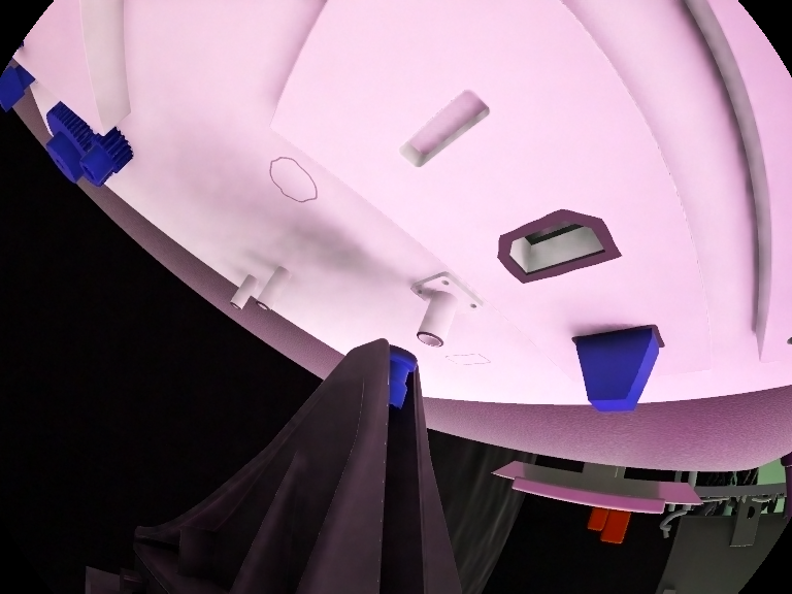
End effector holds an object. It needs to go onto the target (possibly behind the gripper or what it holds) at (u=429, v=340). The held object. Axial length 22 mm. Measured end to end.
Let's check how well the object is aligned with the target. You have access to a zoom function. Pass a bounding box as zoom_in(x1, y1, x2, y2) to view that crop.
zoom_in(340, 270, 470, 400)
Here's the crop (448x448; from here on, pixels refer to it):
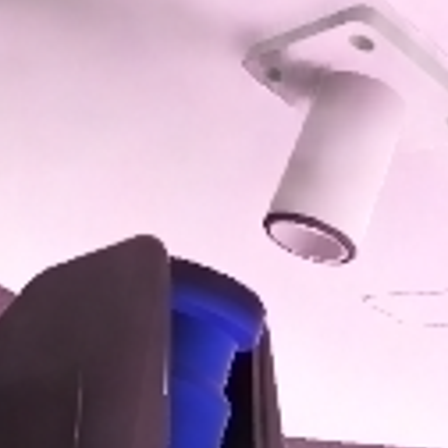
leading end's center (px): (187,285)
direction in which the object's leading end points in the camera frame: [0.29, -0.84, 0.46]
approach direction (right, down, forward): [0.38, -0.81, 0.44]
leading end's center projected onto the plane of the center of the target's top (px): (221,206)
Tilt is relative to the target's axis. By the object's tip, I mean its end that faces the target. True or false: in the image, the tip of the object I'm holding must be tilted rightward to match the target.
True
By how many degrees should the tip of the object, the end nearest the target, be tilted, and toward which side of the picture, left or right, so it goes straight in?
5° to the right
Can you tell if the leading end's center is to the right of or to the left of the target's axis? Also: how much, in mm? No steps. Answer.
7.8 mm left
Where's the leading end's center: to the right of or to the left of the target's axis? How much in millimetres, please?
7.8 mm left
